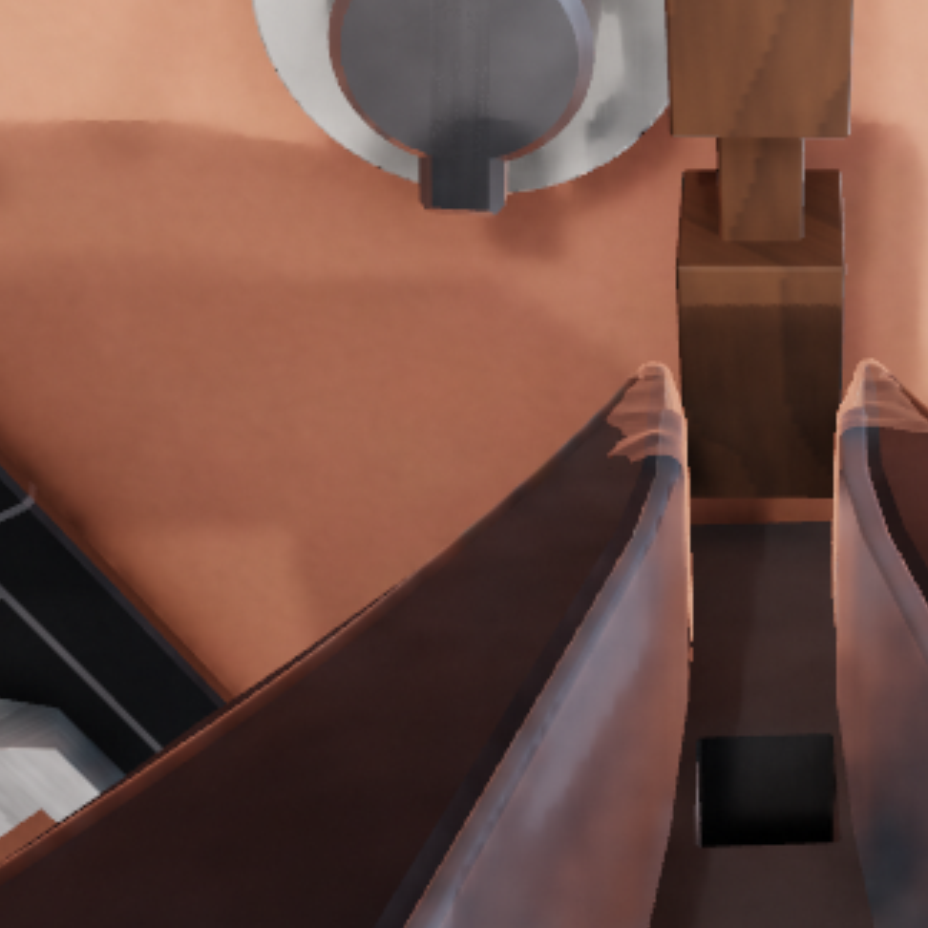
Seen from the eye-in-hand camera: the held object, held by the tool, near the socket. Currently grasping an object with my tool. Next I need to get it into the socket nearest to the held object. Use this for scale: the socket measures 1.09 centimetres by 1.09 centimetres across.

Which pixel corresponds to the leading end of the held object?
(762, 446)

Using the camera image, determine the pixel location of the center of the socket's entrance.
(766, 788)

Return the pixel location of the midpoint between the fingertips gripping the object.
(762, 376)

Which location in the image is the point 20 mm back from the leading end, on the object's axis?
(761, 210)

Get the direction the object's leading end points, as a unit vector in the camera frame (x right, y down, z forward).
[0.00, 0.79, 0.61]

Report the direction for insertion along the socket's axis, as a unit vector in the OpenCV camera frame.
[0.01, 0.87, 0.50]

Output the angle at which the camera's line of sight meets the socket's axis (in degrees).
42

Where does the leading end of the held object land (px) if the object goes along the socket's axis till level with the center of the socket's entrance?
(769, 804)

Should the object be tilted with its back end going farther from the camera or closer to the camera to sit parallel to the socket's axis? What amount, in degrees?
7 degrees farther

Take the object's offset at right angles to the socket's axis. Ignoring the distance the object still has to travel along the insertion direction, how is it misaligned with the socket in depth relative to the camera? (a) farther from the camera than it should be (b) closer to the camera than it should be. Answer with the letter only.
b

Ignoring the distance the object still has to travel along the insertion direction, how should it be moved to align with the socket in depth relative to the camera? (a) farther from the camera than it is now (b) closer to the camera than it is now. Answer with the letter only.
a

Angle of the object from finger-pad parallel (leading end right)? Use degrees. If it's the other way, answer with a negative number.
0

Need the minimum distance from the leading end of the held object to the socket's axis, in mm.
1.6
